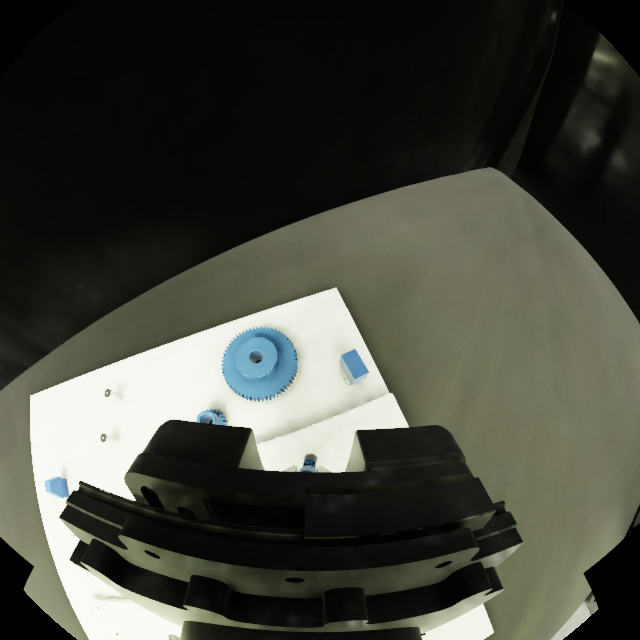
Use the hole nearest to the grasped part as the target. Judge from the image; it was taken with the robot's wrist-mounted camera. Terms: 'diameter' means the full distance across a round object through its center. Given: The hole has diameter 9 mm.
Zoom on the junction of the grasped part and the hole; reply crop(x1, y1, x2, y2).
crop(270, 410, 370, 510)
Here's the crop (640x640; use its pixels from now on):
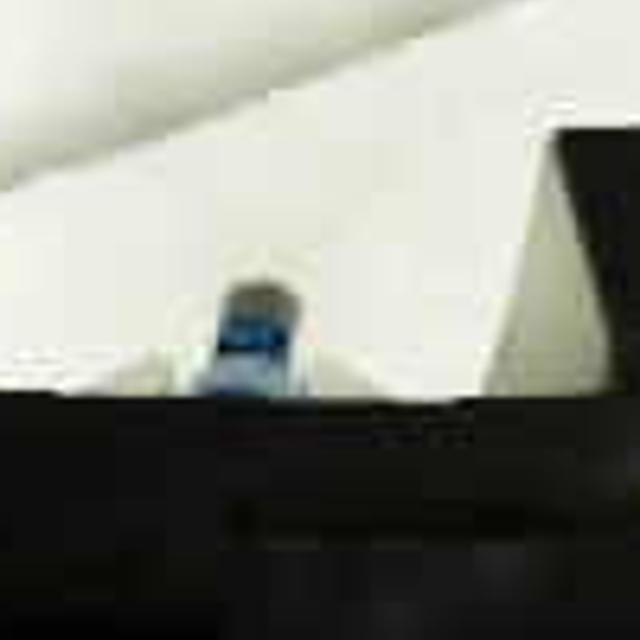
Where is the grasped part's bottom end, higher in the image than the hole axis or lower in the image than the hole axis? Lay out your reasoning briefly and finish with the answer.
Leading end at (253, 347), hole at (259, 314)
Gap along the axis ≈ 10.9 mm
Pushed straight in, it lands at (254, 345)
Its miss has a component of 31.2 px down in the image
Scale that way ≈ 8.83 px/mm
Offset = 31.2 / 8.83 = 3.5 mm
Answer: Lower
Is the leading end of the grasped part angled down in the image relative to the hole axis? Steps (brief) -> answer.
Leading end at (253, 347)
10 mm back along its center line: (248, 380)
If it were straight, that would be at (251, 348)
The difference has a component of 31.4 px down in the image
At about 9.84 px/mm, that's 31.4 / 9.84 = 3.2 mm
Its back end leans asin(3.2 / 10) = 19° that way, so its leading end points up in the image
Answer: No
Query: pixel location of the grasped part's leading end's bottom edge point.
(253, 383)
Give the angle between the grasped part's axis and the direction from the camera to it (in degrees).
20
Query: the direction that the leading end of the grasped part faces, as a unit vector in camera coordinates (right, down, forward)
[0.01, 0.18, 0.98]
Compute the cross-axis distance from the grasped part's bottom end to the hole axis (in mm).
3.6
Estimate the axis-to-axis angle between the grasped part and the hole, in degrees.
19
